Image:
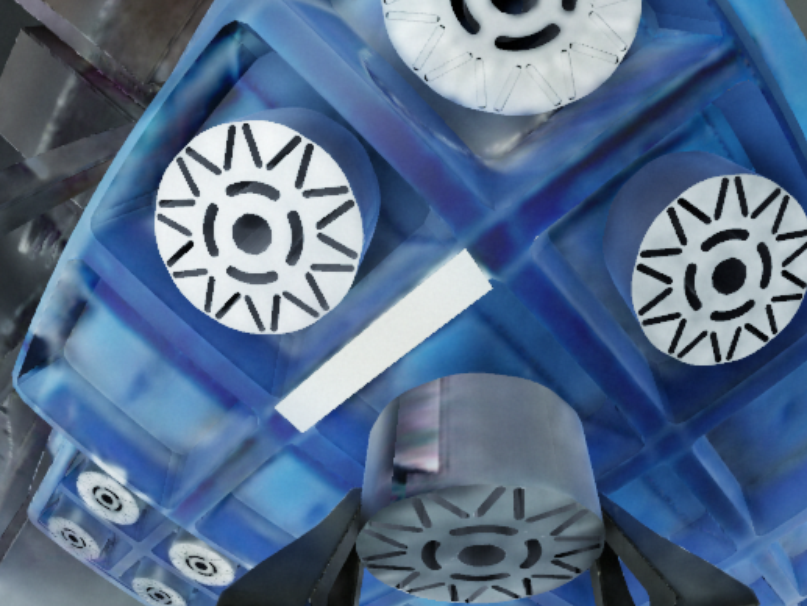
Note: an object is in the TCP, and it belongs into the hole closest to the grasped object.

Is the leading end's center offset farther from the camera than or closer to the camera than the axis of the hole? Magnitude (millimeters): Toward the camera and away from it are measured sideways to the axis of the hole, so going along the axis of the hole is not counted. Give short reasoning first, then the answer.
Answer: Leading end at [476, 452], hole at [485, 439]
Gap along the axis ≈ 29.5 mm
Pushed straight in, it lands at [474, 401]
Its miss has a component of 37.9 px closer to the camera
Scale that way ≈ 1.93 px/mm
Offset = 37.9 / 1.93 = 19.6 mm
Answer: Closer, 19.6 mm
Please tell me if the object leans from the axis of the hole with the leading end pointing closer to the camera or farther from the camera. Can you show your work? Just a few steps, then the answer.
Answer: If it were straight, the object would be seen about 42° from end-on
It's seen about 51° from end-on
Its back end leans 51 - 42 = 9° farther from the camera, so its leading end points closer to the camera
Answer: Closer
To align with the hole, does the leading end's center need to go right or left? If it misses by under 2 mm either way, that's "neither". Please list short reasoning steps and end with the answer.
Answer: Leading end at [476, 452], hole at [485, 439]
Gap along the axis ≈ 29.5 mm
Pushed straight in, it lands at [474, 401]
Its miss has a component of 9.2 px left
Scale that way ≈ 2.49 px/mm
Offset = 9.2 / 2.49 = 3.7 mm
Answer: Right
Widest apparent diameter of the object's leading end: 214 px
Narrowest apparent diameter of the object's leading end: 137 px
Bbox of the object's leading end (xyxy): [369, 372, 582, 510]
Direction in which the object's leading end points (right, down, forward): [-0.04, -0.63, 0.77]
